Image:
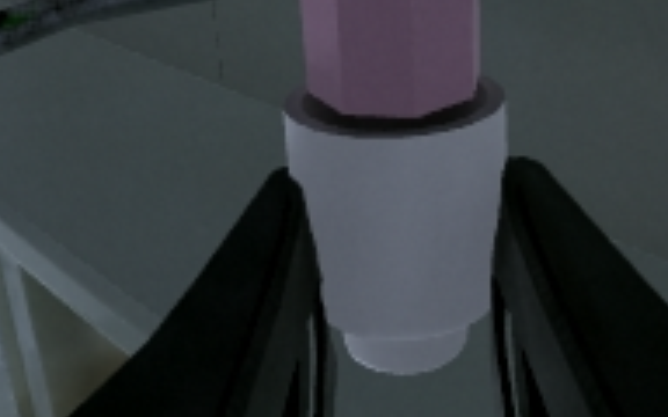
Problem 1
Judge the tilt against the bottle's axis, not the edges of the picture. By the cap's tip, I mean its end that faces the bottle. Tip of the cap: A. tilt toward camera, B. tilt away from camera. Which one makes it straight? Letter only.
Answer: A

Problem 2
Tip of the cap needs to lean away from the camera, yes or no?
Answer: No
